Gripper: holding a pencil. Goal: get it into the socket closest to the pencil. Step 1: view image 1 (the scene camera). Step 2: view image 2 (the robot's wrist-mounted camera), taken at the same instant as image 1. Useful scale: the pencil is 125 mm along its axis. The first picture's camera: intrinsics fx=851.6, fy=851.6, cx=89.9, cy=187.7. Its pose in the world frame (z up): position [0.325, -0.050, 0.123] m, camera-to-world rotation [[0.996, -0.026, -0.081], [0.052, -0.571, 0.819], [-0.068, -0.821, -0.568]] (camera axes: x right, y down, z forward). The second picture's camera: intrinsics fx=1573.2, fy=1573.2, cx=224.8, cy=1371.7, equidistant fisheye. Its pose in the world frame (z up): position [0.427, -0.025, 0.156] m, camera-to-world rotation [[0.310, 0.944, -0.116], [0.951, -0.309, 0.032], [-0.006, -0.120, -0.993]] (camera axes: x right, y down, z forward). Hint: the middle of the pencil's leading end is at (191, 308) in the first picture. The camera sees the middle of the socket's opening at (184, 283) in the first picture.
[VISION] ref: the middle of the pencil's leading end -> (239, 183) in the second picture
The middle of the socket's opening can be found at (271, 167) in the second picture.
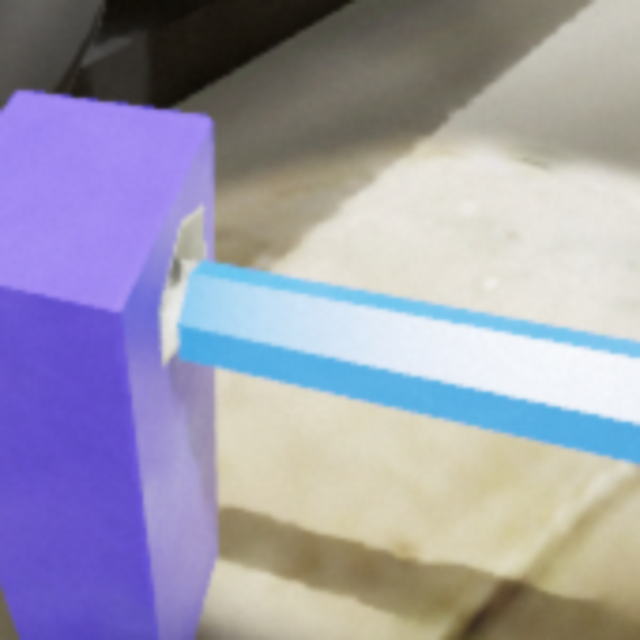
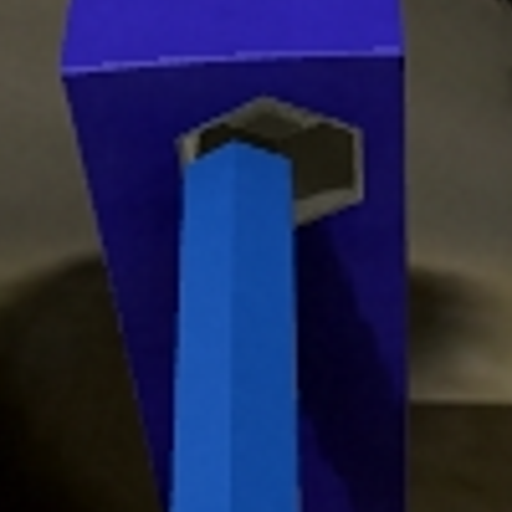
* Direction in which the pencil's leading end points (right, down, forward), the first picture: [-0.93, -0.15, 0.34]
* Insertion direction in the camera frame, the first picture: [-0.92, -0.16, 0.34]
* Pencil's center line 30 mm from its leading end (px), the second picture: (237, 447)
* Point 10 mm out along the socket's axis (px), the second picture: (271, 245)
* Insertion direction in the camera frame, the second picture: [0.02, -0.99, 0.12]
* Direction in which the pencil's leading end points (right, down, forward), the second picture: [0.01, -0.99, 0.13]
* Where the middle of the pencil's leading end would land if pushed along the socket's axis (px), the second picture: (239, 173)
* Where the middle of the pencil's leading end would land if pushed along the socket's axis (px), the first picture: (176, 305)

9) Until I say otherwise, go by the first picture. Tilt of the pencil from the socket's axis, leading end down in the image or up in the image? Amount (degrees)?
Down, 1 degree

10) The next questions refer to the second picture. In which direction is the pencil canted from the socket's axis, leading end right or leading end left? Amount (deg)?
0 degrees

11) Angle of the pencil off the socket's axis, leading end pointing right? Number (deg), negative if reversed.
0
